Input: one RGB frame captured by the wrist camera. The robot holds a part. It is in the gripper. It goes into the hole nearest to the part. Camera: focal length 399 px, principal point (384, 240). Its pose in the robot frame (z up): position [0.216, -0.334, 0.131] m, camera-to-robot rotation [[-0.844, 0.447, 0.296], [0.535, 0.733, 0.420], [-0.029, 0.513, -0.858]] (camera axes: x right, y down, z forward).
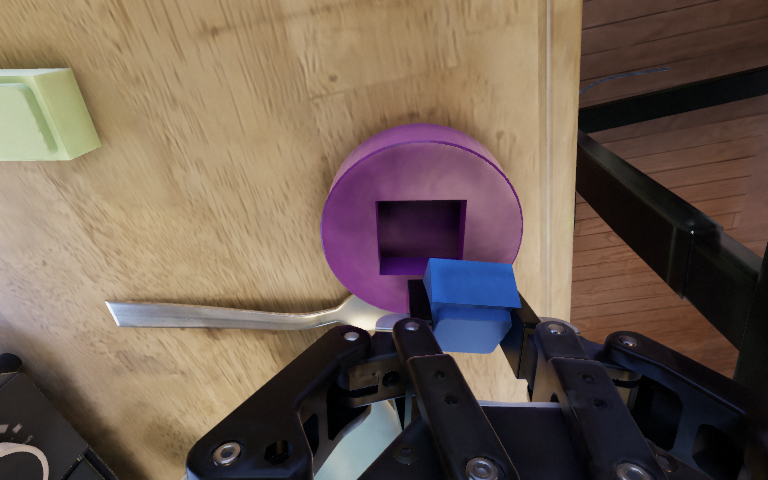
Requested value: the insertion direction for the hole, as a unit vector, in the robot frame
[0.00, 0.00, -1.00]
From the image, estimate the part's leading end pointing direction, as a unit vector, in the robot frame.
[-0.17, -0.29, -0.94]
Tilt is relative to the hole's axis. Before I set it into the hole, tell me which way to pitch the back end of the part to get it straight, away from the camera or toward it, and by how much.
Toward the camera by 19°
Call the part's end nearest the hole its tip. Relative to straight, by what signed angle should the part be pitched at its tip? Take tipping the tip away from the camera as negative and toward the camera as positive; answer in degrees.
-19°
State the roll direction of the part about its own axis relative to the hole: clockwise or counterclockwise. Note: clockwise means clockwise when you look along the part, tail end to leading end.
Clockwise
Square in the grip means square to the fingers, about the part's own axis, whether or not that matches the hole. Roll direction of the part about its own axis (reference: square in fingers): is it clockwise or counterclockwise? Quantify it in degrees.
Clockwise, 5°
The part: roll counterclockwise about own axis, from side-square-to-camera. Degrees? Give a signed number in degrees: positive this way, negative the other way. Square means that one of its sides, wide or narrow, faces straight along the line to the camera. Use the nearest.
-17
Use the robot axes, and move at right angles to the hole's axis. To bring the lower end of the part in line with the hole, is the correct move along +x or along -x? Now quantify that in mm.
+x, 6.5 mm
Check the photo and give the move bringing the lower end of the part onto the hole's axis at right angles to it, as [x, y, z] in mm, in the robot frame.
[6.5, -20.9, 0.0]
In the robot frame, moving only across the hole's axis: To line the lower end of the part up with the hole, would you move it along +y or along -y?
-y
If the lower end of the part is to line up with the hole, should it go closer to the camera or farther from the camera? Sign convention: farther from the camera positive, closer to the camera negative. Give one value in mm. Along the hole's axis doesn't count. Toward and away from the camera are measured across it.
-17.3
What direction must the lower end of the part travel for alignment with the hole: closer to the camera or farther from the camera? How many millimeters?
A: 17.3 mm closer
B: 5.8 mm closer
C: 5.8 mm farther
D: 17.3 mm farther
A
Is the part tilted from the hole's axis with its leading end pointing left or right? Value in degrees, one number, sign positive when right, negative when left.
+3
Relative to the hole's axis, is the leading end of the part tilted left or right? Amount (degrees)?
Right, 3°
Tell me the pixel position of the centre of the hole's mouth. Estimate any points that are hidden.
(420, 239)
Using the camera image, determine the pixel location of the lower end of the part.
(461, 283)
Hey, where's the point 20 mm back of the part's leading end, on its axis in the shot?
(466, 328)
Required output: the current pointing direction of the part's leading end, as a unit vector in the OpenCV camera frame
[0.02, -0.77, 0.64]
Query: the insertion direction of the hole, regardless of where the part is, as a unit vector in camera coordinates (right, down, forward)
[0.03, -0.51, 0.86]
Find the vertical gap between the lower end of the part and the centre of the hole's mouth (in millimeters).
11.1 mm
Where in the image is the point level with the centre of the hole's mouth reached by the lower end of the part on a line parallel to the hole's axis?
(457, 268)
